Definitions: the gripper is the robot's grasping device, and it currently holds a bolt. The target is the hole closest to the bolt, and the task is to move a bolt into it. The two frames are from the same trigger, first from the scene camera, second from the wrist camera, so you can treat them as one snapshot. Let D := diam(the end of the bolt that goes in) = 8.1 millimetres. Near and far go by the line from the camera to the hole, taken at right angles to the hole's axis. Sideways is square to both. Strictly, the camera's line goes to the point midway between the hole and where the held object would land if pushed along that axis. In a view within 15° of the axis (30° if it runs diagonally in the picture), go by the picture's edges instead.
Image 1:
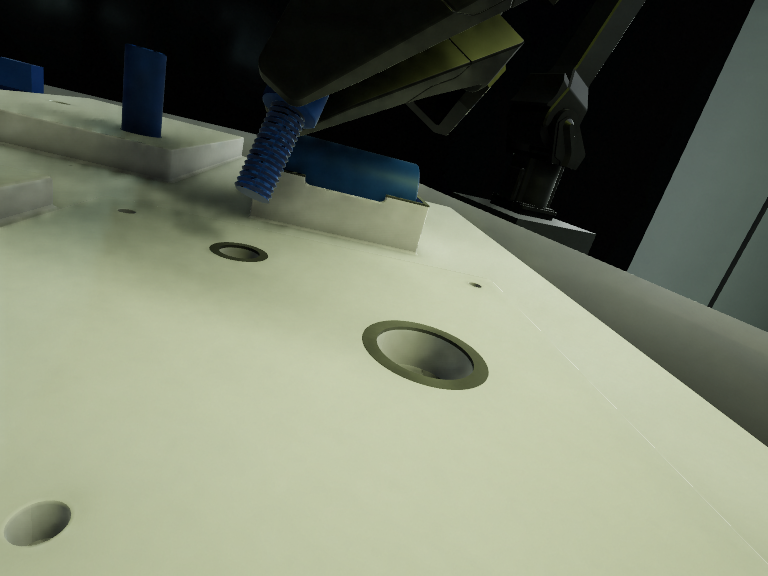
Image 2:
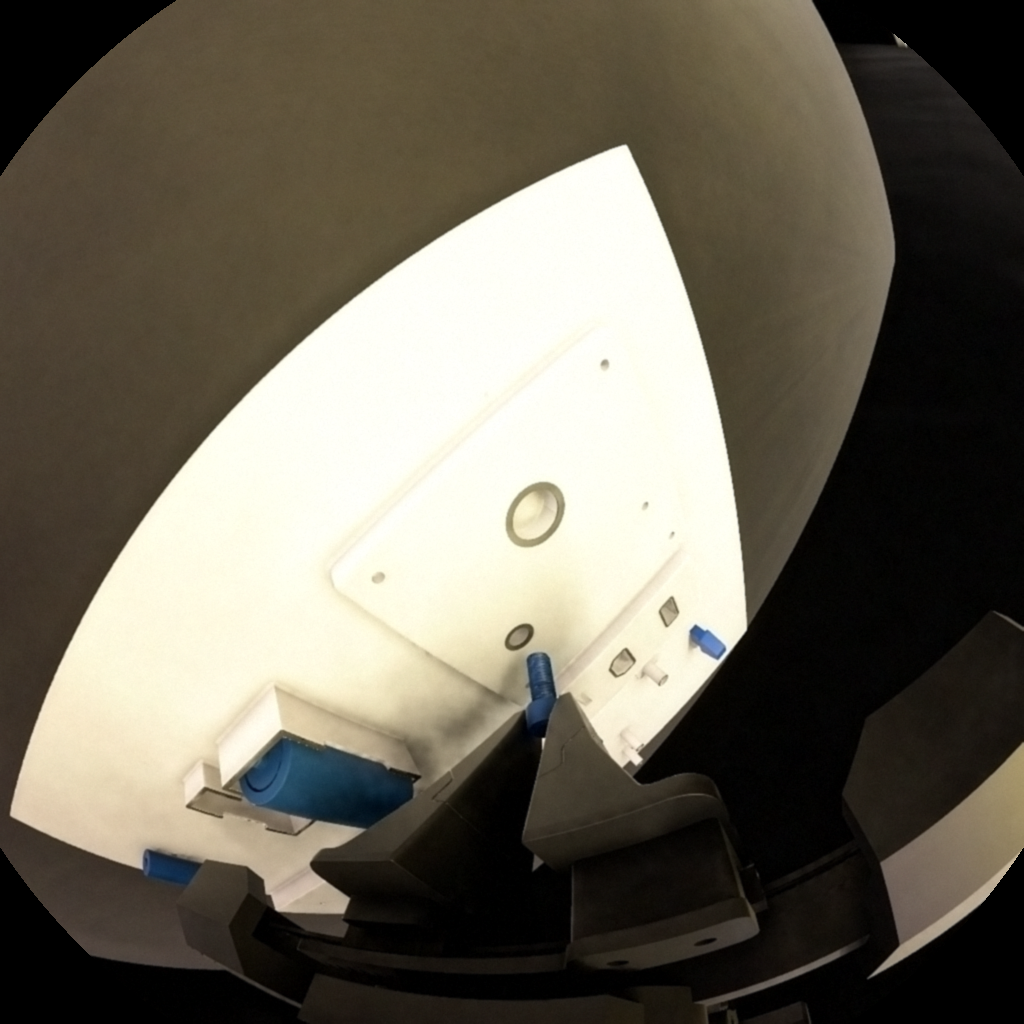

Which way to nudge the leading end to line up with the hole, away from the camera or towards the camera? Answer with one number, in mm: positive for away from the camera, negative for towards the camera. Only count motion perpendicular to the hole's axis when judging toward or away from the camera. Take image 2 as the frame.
+1
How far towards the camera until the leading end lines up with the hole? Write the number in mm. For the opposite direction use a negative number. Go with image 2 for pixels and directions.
-1
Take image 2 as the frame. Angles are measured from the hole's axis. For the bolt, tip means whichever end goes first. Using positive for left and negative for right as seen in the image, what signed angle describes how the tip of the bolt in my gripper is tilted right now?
-25.3°
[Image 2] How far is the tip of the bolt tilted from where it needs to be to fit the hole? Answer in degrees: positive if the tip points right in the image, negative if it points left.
+25.3°
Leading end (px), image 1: (251, 194)
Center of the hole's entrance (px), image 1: (239, 251)
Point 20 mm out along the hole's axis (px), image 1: (252, 161)
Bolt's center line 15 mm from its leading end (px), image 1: (279, 133)
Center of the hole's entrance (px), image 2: (519, 637)
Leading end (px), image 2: (538, 659)
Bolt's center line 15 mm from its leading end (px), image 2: (543, 694)
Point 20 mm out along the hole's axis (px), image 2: (550, 671)
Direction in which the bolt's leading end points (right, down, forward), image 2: [-0.07, -0.51, 0.86]
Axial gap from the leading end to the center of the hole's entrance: 13 mm
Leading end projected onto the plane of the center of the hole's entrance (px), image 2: (518, 637)
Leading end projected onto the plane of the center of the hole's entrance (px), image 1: (243, 251)
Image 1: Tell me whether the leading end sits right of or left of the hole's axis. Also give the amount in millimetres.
1 mm right
